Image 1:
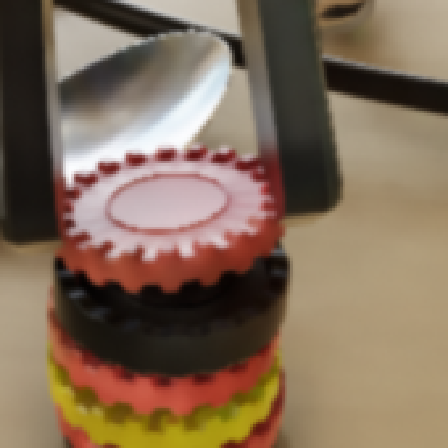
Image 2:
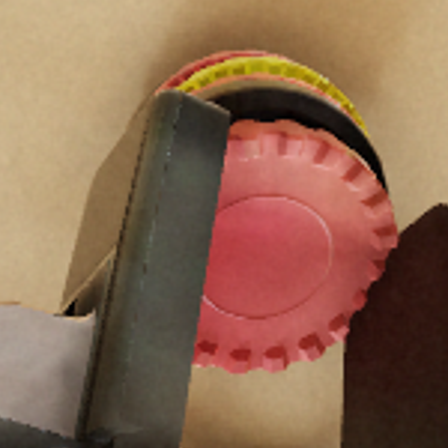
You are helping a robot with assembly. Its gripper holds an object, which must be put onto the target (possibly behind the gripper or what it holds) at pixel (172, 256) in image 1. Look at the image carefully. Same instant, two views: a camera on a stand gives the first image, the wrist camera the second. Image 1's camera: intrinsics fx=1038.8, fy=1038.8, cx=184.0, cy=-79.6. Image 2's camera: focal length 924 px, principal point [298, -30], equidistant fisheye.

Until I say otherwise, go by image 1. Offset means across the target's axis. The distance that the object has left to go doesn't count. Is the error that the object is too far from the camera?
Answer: Yes
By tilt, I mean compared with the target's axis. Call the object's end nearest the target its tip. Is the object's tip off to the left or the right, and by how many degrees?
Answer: The right, 7°
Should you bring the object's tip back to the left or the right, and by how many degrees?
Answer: The left, 7°
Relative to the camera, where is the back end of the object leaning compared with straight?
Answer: Away from the camera
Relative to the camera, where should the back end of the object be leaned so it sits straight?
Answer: Toward the camera
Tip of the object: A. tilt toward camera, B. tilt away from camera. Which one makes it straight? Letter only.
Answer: B
